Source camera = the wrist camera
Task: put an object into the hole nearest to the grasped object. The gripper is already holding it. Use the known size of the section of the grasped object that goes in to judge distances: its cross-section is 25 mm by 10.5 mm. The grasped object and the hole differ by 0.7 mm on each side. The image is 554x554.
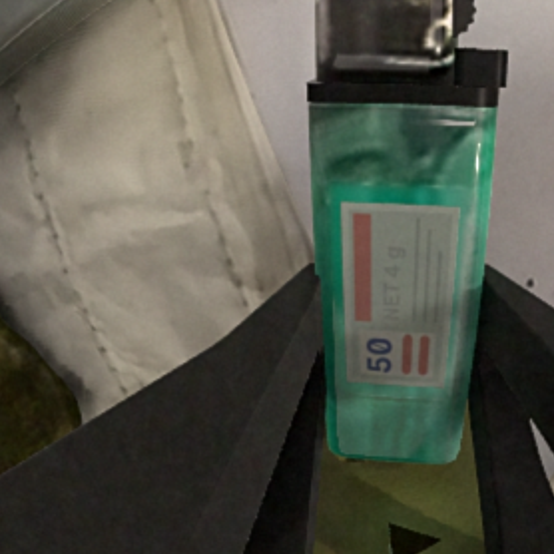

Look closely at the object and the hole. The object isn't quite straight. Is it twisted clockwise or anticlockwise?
clockwise
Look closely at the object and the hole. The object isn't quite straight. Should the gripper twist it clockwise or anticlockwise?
anticlockwise
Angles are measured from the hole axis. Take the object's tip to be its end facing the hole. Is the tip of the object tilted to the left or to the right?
The tip is tilted to the left.
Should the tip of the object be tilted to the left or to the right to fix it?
The tip should be tilted to the right.
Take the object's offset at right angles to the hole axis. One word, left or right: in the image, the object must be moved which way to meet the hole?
right
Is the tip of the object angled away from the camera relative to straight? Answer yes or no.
yes
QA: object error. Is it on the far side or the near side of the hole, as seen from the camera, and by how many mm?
Near side, 6.5 mm
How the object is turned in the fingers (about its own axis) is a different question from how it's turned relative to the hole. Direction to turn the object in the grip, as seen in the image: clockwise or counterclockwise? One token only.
counterclockwise
